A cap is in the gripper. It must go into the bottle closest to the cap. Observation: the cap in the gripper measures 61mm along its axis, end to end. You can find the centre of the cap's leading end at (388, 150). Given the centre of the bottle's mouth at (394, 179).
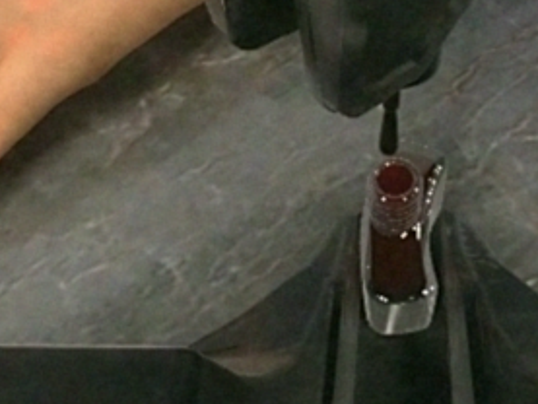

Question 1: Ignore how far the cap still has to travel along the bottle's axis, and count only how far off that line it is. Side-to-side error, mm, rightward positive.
-1.0 mm

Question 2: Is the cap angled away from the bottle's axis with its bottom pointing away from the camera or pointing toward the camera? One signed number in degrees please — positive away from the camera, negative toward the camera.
-3

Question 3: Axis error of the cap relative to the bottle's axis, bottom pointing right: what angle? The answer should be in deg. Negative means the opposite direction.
-4

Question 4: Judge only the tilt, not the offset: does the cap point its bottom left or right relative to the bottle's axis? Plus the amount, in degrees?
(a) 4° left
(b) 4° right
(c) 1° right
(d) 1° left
a

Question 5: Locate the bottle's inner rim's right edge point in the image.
(413, 178)

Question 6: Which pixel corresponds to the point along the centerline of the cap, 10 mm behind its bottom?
(389, 116)

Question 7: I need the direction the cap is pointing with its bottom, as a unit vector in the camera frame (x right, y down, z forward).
[-0.04, 0.52, 0.85]

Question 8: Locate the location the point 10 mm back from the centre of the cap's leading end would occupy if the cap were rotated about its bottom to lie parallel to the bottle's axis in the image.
(386, 118)

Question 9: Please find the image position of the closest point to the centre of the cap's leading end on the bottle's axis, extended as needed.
(393, 155)

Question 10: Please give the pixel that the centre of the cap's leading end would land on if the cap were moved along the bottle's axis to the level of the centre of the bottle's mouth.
(389, 174)
